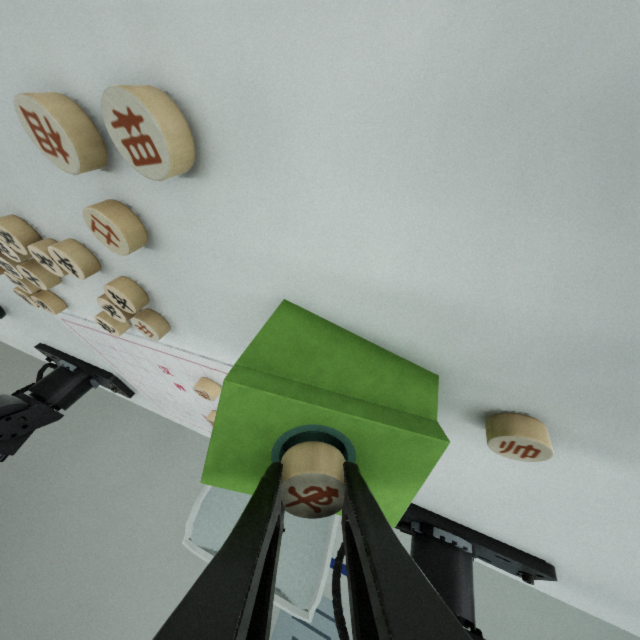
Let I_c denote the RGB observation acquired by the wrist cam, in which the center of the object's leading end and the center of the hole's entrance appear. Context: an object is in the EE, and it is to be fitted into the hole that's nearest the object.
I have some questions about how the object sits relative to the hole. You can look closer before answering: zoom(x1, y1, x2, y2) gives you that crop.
zoom(240, 390, 380, 530)
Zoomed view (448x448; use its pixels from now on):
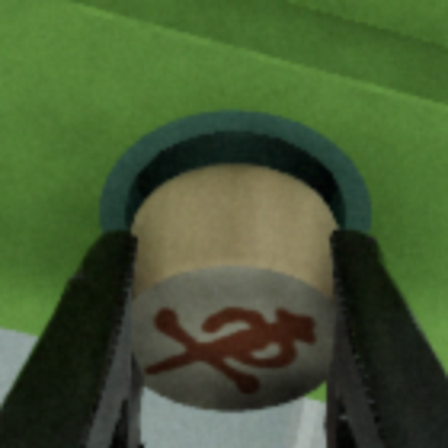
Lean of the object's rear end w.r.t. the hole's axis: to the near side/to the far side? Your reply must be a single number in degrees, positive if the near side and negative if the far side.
-4
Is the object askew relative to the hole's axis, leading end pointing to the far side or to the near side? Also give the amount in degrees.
4° to the near side
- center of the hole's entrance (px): (235, 219)
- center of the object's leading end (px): (234, 233)
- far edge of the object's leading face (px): (232, 300)
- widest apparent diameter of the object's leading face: 206 px
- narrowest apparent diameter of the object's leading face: 141 px
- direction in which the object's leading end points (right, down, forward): [-0.01, -0.39, 0.92]
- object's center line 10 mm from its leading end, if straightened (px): (231, 316)
